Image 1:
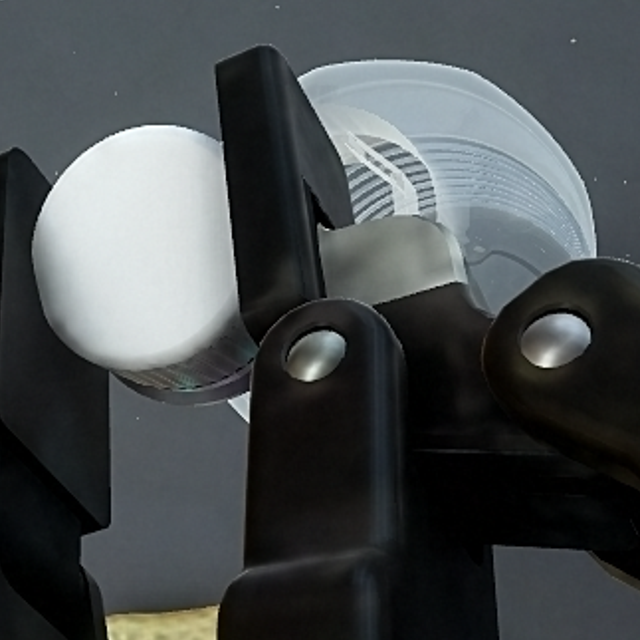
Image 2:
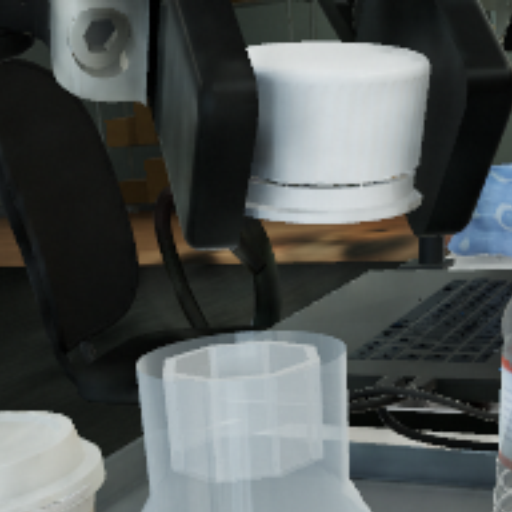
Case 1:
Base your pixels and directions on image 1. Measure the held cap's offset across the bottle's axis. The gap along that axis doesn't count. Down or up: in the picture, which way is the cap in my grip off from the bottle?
down
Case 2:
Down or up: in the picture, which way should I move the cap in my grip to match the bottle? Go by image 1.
up
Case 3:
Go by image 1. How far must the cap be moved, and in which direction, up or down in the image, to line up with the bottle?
9.4 mm up
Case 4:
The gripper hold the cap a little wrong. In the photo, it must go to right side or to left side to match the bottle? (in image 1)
Right side
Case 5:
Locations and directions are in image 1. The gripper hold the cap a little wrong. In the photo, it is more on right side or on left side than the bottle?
Left side
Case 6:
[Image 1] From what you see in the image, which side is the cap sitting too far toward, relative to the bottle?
The left
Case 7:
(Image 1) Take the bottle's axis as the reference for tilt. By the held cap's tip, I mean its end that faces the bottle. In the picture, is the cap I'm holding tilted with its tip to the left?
No
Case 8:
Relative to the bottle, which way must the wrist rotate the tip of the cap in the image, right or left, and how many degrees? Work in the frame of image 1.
Left, 6 degrees
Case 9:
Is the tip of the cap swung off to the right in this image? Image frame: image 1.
Yes.
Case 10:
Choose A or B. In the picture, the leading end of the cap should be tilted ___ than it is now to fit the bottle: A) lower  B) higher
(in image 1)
B
